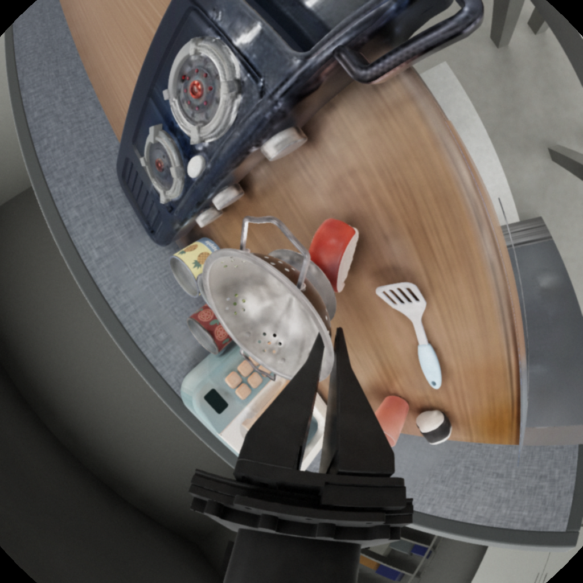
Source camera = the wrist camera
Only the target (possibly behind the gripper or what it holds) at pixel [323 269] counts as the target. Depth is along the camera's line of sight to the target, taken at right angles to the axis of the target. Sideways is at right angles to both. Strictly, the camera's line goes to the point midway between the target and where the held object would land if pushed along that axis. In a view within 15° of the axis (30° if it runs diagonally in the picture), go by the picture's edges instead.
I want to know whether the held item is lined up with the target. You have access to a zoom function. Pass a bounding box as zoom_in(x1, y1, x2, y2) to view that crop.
zoom_in(240, 220, 360, 340)
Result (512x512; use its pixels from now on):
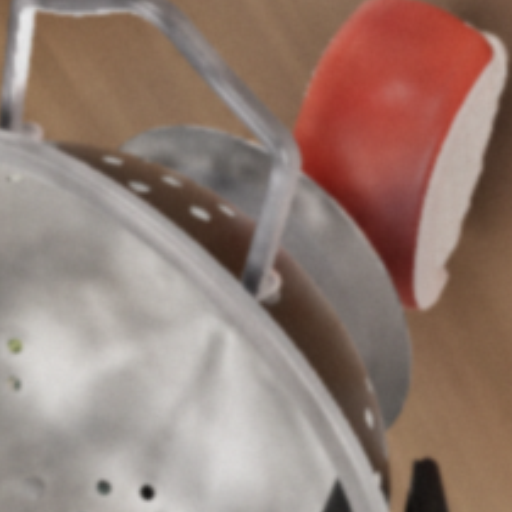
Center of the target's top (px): (354, 212)
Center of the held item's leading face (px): (242, 298)
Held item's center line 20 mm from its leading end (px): (163, 374)
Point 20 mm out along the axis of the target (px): (288, 276)
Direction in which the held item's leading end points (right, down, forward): [0.59, -0.55, 0.59]
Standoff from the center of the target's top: 0.0260 m
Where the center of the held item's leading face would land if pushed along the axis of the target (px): (331, 215)
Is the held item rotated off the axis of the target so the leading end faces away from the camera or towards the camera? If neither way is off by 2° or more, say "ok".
ok
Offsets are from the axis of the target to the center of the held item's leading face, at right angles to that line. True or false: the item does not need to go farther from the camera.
True
